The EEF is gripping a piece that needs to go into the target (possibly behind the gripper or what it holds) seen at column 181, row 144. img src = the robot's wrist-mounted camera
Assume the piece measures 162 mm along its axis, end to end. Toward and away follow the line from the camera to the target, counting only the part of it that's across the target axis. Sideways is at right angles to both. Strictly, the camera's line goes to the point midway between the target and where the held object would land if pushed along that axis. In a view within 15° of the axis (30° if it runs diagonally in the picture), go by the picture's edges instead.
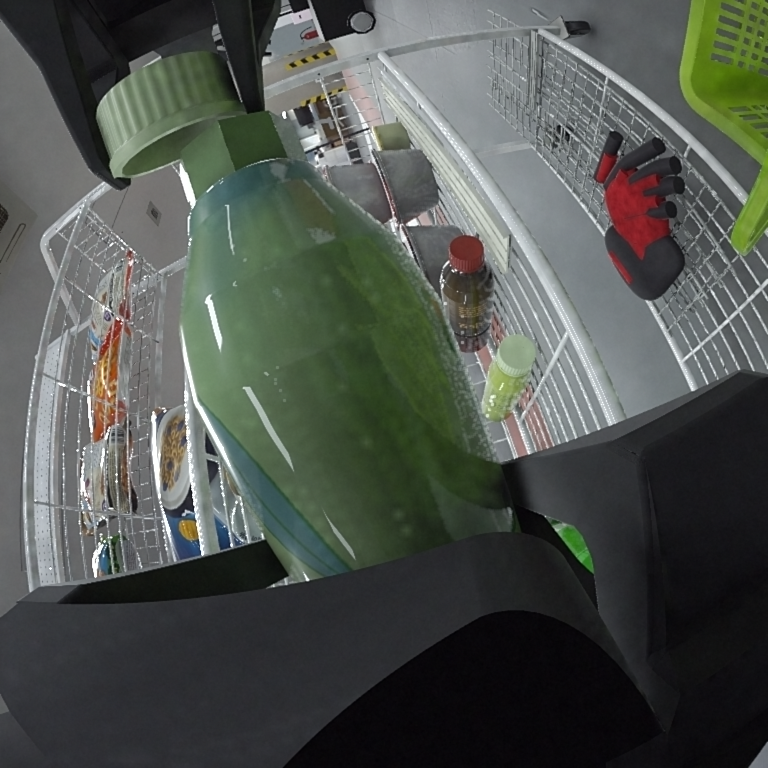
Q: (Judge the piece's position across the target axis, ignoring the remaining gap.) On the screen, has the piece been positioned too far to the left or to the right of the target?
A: It has been positioned too far to the right.

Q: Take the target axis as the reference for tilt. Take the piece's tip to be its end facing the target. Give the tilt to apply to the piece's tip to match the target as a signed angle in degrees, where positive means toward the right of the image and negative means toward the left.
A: -2°

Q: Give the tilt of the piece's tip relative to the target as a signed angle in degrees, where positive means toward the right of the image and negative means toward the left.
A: +2°

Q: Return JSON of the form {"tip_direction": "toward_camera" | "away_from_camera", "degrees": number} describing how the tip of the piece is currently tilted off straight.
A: {"tip_direction": "away_from_camera", "degrees": 21}

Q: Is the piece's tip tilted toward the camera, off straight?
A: No.

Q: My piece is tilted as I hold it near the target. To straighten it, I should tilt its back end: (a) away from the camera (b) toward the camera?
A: a
